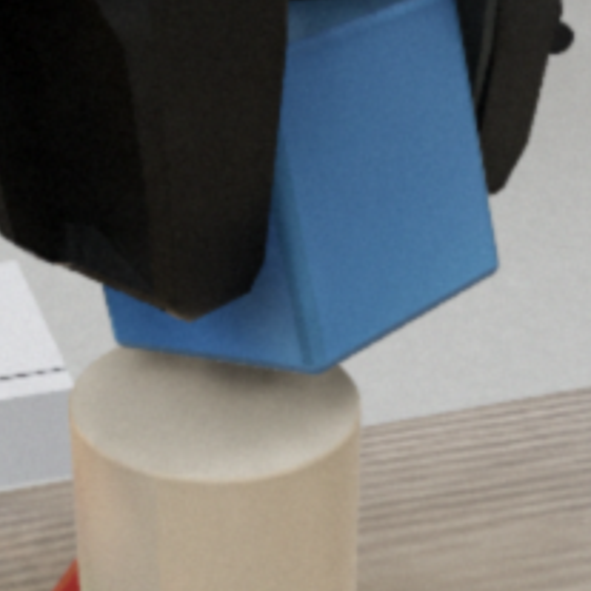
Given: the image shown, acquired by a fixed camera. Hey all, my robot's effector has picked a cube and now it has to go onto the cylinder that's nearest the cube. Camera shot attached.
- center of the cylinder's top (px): (213, 394)
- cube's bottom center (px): (305, 310)
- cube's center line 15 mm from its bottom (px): (277, 171)
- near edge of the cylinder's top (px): (208, 477)
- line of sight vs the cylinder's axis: 59°
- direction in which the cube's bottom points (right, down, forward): [0.23, 0.95, 0.23]
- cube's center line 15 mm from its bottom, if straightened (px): (306, 176)
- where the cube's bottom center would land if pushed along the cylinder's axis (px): (304, 347)
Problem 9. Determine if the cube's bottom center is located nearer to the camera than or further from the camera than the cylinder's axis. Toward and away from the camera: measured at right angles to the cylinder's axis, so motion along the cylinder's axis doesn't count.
further
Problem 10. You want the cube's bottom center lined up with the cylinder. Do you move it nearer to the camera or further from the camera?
nearer
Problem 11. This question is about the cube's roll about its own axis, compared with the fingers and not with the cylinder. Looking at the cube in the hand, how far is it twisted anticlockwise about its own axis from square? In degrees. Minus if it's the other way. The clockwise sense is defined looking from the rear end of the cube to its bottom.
-1
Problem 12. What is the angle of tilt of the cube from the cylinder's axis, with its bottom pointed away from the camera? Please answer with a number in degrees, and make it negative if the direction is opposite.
-10
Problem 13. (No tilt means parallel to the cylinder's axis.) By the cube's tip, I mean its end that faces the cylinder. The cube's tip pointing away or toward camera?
toward
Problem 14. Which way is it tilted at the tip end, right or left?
right
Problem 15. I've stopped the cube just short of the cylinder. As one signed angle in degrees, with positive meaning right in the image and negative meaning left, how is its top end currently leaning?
-11°
